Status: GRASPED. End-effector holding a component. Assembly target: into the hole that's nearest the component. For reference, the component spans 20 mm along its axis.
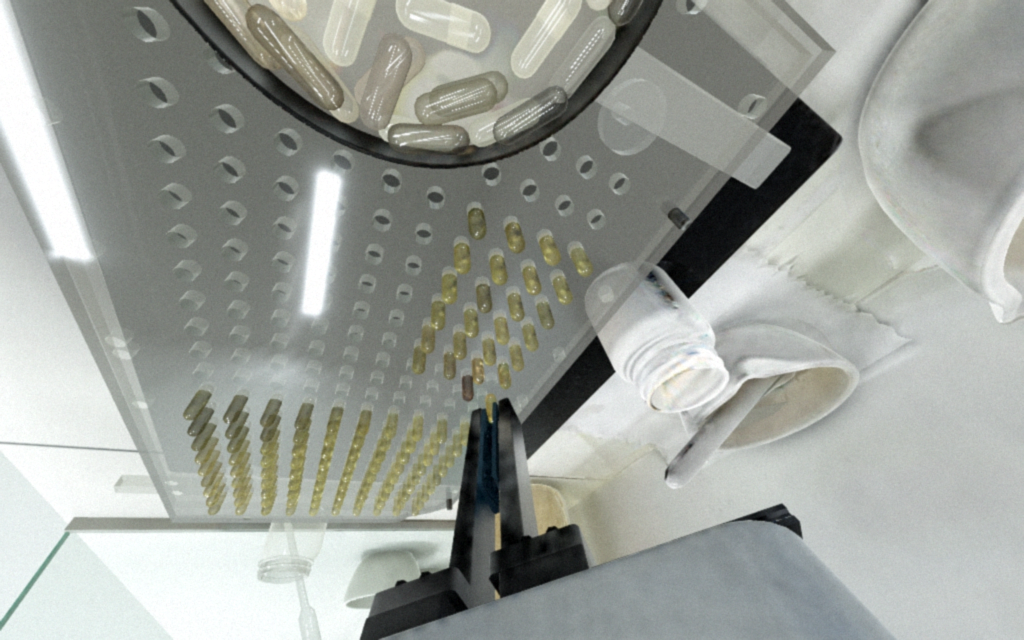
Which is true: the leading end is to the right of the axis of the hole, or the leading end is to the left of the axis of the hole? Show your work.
Leading end at [490, 395], hole at [492, 383]
Gap along the axis ≈ 6.4 mm
Pushed straight in, it lands at [489, 385]
Its miss has a component of 3.4 px to the left
Scale that way ≈ 1.72 px/mm
Offset = 3.4 / 1.72 = 2.0 mm
Answer: Left

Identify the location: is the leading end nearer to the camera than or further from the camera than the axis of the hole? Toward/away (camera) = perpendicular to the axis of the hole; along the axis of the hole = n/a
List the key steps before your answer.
Leading end at [490, 395], hole at [492, 383]
Gap along the axis ≈ 6.4 mm
Pushed straight in, it lands at [489, 385]
Its miss has a component of 2.4 px further from the camera
Scale that way ≈ 1.03 px/mm
Offset = 2.4 / 1.03 = 2.3 mm
Answer: Further

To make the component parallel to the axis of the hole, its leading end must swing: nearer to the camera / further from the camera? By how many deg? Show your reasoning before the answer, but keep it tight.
If it were straight, the component would be seen about 55° from end-on
It's seen about 46° from end-on
Its tail end leans 55 - 46 = 9° nearer to the camera, so its leading end points further from the camera
Answer: 9 degrees nearer
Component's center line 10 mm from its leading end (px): [491, 408]
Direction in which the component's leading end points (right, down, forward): [-0.15, -0.55, 0.82]
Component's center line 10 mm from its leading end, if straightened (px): [491, 410]
